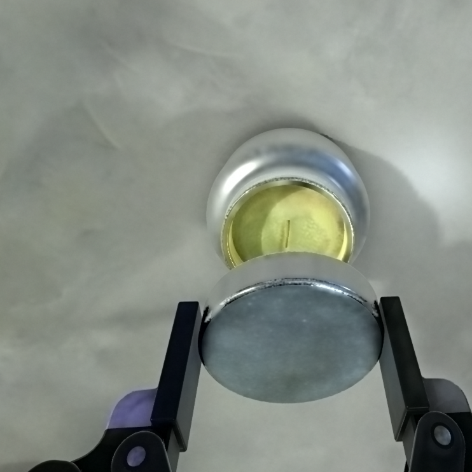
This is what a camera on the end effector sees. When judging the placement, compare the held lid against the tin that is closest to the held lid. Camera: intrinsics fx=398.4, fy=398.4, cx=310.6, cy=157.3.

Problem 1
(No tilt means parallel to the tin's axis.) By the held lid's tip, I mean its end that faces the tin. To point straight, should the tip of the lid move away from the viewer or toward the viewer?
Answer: away
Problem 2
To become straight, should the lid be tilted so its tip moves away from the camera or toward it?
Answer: It should be tilted so its tip moves away from the camera.
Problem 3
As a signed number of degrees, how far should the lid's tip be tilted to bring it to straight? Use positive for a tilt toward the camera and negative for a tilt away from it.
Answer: -14°
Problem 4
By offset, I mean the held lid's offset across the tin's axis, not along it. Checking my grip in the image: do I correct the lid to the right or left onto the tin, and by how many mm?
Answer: Left, 2.0 mm
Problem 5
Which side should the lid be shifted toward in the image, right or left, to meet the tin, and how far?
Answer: Left, 2.0 mm
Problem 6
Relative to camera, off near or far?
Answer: Far
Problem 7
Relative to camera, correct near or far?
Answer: Near
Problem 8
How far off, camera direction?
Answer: 14.2 mm too far from the camera.
